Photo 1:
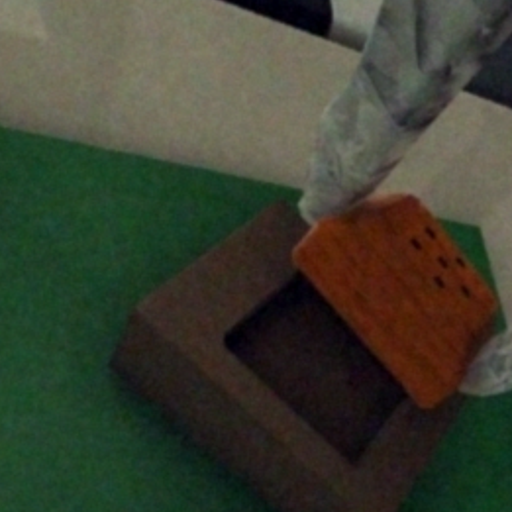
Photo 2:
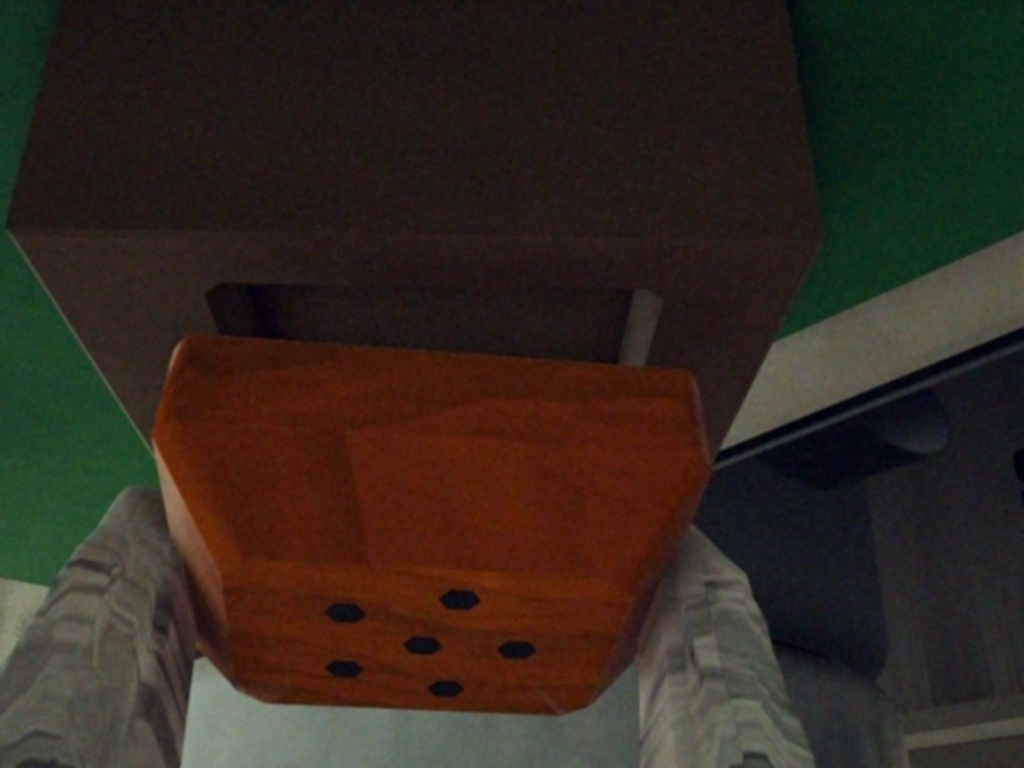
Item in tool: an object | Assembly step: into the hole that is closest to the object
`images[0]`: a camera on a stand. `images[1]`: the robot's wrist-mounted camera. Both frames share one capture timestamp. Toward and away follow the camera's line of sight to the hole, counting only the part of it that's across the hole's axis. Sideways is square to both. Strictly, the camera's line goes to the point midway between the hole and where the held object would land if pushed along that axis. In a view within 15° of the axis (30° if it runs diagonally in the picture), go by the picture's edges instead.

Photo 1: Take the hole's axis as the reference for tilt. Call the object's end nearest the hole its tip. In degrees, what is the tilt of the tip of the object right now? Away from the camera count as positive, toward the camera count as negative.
-15°

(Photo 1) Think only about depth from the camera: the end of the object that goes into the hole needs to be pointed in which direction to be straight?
Away from the camera

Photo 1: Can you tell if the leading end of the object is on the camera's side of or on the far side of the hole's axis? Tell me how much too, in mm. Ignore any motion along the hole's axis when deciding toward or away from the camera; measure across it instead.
10.4 mm to the far side

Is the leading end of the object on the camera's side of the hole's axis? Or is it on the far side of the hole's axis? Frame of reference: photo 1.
far side

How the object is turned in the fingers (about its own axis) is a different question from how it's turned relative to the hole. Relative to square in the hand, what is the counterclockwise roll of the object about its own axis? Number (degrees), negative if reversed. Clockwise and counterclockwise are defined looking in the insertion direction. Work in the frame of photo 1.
-1

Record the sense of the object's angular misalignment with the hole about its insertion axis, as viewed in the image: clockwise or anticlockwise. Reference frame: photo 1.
clockwise

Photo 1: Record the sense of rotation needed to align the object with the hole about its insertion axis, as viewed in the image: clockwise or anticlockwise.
anticlockwise

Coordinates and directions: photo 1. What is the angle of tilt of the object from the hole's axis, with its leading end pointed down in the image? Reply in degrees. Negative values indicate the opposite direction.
2

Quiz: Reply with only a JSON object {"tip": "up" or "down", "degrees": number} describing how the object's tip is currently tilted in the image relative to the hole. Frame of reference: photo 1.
{"tip": "down", "degrees": 2}
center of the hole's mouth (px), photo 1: (335, 363)
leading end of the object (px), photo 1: (387, 312)
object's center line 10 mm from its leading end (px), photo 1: (415, 287)
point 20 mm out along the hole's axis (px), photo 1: (376, 329)
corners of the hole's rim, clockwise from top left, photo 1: (217, 339), (310, 257), (428, 381), (361, 474)
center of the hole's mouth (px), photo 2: (439, 374)
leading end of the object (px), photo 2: (430, 466)
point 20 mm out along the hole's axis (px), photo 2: (434, 548)
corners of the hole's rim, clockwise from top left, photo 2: (198, 282), (667, 289), (620, 443), (263, 440)
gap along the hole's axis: 15.4 mm
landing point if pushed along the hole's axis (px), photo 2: (435, 326)
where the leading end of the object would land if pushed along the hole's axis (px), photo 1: (356, 338)
